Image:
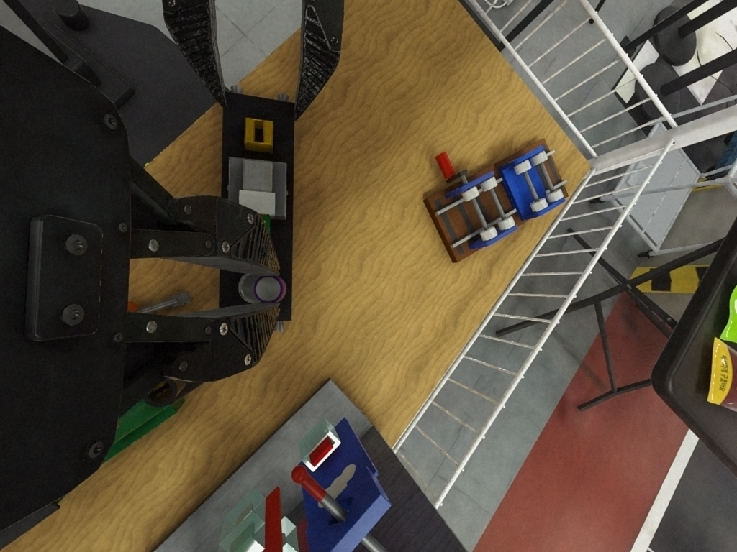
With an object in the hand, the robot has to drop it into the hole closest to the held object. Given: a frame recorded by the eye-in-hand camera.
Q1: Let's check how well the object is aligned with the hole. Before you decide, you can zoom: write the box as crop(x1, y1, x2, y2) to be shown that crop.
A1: crop(200, 220, 320, 340)
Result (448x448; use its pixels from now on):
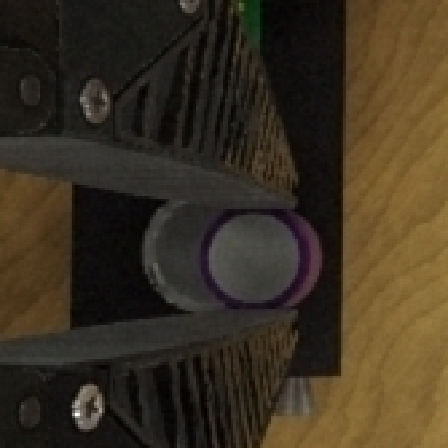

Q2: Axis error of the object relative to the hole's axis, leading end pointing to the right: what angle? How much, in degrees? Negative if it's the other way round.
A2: 14

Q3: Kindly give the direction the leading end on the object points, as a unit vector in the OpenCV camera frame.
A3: [-0.04, 0.05, 1.00]

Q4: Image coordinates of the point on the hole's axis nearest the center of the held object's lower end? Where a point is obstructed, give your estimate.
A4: (206, 251)

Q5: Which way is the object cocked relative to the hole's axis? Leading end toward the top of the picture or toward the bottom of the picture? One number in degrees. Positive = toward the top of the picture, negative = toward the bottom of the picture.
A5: -2

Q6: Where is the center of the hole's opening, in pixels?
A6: (210, 250)

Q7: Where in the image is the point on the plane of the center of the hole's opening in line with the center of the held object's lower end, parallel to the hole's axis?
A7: (268, 256)

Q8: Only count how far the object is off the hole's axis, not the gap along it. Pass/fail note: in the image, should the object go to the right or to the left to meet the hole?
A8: To the left

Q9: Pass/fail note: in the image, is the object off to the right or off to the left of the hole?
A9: Off to the right

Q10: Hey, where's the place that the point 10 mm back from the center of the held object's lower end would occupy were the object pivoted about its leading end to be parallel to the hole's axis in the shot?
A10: (269, 259)

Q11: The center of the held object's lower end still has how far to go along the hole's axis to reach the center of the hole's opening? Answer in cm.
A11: Can't tell exactly from nearly end-on: roughly 0.00 to 2.00 cm. A side view would settle it.

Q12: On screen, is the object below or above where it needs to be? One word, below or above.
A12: below

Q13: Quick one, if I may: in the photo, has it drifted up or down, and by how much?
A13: Down, 1.2 mm

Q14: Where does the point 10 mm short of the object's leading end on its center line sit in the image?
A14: (254, 257)

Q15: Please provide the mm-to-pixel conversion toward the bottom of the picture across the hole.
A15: 5.5
